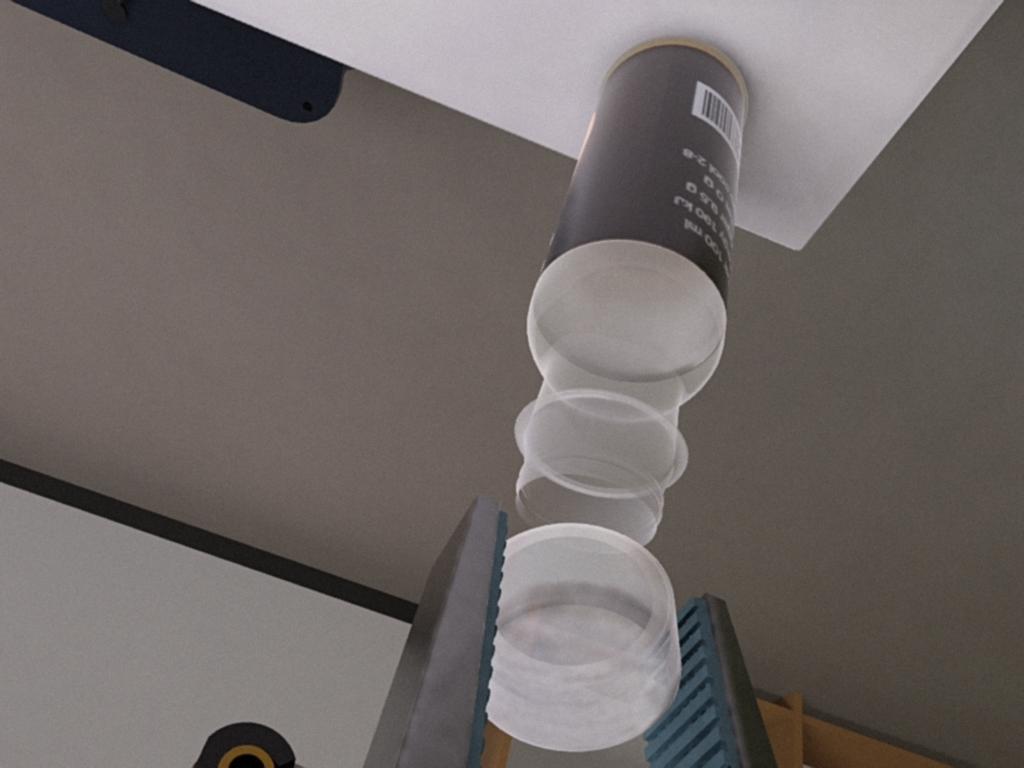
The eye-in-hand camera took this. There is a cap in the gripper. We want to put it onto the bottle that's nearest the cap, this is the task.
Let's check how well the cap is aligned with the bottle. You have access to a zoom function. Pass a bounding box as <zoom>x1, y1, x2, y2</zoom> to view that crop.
<zoom>370, 330, 760, 720</zoom>
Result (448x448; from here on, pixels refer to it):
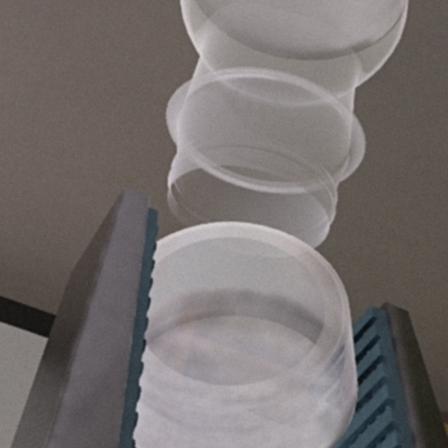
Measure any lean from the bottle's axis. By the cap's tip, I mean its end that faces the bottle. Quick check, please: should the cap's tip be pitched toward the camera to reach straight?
Yes
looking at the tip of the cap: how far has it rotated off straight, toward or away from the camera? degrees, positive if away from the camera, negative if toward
+25.1°
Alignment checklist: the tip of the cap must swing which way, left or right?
right
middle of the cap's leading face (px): (229,314)
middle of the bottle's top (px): (249,201)
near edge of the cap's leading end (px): (240,217)
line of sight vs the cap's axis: 41.1°
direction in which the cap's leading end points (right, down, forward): [0.05, -0.42, 0.91]
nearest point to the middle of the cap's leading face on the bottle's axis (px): (227,314)
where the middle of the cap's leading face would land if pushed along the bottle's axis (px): (251,201)
